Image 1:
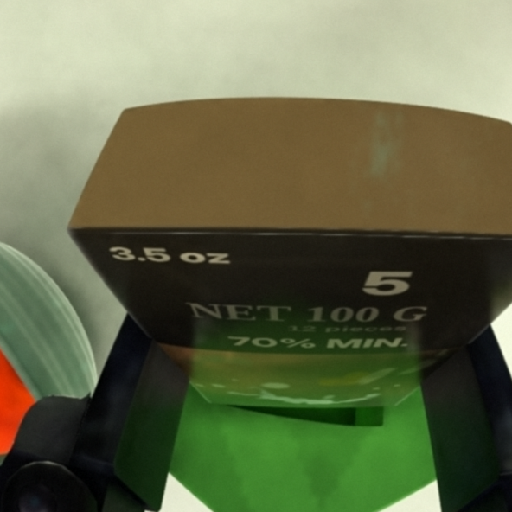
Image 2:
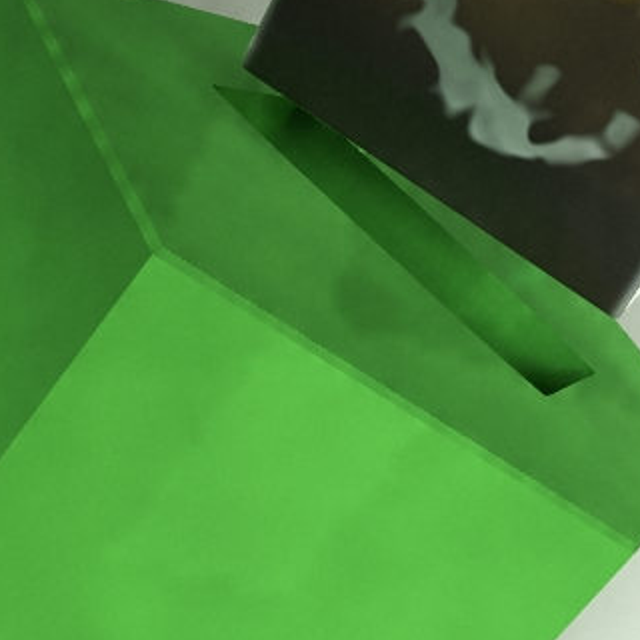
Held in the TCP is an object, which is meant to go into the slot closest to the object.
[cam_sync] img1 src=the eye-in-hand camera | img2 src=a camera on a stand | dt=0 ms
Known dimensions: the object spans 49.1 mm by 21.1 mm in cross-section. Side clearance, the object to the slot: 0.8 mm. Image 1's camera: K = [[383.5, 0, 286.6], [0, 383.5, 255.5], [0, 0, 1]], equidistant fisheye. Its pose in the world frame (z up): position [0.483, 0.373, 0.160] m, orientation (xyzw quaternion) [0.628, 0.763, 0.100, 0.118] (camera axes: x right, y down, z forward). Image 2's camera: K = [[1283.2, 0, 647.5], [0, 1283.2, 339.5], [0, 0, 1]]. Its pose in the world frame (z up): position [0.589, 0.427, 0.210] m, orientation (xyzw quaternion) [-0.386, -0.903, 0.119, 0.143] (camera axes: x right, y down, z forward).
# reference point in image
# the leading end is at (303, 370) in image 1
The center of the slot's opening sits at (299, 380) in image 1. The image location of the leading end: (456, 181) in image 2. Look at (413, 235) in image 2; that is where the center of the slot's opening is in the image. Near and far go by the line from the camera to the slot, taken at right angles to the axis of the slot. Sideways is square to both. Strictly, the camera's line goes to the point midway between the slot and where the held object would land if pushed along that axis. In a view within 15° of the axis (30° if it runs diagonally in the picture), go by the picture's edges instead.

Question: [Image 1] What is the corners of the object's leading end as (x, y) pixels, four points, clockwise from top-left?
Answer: (216, 332), (391, 335), (396, 406), (208, 404)
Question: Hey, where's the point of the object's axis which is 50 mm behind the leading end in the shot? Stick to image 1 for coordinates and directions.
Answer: (315, 276)
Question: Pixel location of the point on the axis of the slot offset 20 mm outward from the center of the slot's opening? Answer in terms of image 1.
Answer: (312, 352)
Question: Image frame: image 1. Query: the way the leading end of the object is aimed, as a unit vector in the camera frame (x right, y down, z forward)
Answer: [0.01, 0.55, 0.84]
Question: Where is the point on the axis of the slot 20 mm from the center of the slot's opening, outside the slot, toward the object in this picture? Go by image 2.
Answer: (521, 101)
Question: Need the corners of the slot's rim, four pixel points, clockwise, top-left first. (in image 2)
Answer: (205, 83), (305, 100), (599, 371), (543, 398)
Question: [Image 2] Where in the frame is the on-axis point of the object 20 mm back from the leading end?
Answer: (544, 30)
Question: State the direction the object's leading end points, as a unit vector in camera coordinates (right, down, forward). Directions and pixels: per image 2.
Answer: [-0.53, 0.79, 0.31]
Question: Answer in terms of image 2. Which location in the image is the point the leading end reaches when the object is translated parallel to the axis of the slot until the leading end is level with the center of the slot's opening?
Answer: (413, 235)
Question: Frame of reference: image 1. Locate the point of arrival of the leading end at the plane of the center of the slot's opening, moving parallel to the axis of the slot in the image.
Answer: (299, 381)
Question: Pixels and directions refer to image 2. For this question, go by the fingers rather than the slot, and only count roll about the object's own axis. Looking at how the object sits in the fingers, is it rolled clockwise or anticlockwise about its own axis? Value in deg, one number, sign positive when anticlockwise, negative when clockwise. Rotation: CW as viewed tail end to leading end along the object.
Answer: 1.4
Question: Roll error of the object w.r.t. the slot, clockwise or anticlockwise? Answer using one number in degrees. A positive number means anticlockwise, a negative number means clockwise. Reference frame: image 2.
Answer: 6.9
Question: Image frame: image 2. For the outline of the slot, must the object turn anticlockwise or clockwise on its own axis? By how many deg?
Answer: clockwise, 6.9 deg
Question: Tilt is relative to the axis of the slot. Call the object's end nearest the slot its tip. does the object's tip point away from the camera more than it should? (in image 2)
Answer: yes
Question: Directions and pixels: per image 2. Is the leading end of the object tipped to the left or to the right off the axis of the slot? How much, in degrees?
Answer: right, 8.0 deg
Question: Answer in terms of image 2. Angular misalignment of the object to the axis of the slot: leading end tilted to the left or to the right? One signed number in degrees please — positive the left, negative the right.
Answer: -8.0
